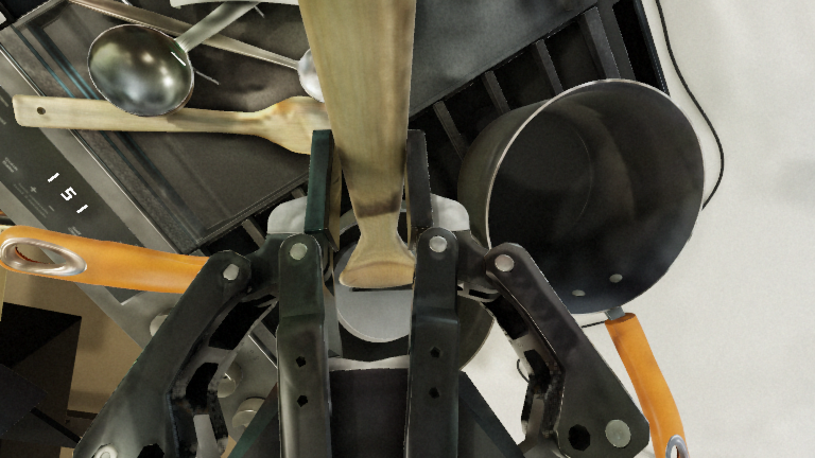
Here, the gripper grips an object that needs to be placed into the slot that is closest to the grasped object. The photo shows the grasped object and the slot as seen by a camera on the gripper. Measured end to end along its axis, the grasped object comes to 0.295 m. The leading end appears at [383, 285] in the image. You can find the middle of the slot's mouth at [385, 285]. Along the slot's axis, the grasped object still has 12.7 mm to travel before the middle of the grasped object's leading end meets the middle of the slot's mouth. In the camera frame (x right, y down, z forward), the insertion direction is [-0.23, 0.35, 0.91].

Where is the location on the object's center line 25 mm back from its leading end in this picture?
[382, 277]
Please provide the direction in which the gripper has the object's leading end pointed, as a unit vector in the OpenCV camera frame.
[-0.04, 0.37, 0.93]
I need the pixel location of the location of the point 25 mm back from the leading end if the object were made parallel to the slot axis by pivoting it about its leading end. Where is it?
[388, 278]
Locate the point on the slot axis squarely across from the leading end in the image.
[387, 282]
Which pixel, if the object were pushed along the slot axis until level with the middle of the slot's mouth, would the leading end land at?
[381, 288]
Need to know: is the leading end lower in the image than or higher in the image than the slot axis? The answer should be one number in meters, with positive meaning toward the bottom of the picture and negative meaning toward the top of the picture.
0.003
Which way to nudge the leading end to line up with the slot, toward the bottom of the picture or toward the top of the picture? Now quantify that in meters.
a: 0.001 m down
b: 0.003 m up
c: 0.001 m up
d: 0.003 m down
b
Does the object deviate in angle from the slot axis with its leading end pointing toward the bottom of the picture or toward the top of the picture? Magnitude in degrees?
1° down
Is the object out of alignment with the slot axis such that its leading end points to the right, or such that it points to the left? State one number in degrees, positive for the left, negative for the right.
-11
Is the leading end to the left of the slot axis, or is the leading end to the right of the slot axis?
left
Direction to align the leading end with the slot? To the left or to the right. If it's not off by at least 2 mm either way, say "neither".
right
